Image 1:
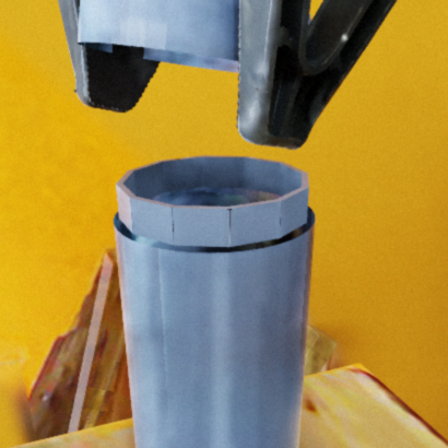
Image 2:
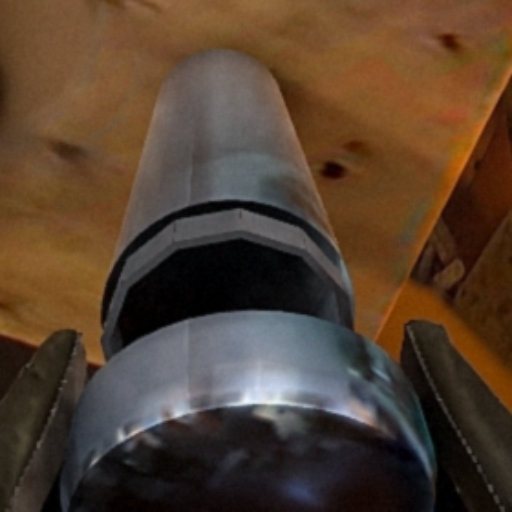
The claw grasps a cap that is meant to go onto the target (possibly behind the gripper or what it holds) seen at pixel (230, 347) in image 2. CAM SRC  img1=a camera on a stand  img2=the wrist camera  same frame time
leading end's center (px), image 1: (193, 62)
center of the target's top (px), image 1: (213, 178)
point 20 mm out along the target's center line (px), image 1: (212, 81)
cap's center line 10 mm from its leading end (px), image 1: (200, 6)
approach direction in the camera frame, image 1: [0.02, 0.88, 0.48]
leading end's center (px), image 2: (246, 439)
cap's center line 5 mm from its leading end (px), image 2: (248, 477)
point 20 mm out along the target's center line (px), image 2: (234, 440)
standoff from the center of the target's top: 23.8 mm
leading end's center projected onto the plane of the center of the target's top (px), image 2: (239, 327)
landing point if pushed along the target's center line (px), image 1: (196, 180)

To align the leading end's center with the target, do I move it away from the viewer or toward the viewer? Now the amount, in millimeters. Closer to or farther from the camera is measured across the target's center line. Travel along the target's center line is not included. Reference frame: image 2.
away, 3.6 mm

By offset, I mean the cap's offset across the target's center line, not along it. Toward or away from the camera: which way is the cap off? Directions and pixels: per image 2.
Toward the camera

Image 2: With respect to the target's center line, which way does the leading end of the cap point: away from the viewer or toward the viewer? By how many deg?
toward, 12.5°

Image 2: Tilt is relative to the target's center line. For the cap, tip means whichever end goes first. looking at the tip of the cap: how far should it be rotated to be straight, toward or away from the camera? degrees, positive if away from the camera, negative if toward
+12.5°

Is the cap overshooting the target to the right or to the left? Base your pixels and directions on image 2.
right

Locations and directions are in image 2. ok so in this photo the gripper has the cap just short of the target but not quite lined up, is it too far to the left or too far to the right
too far to the right

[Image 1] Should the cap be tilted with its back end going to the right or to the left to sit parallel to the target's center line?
left

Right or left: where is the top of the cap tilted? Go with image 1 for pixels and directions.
right

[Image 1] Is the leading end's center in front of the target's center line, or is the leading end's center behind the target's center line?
in front

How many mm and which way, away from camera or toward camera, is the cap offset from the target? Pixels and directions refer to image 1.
1.4 mm toward the camera.
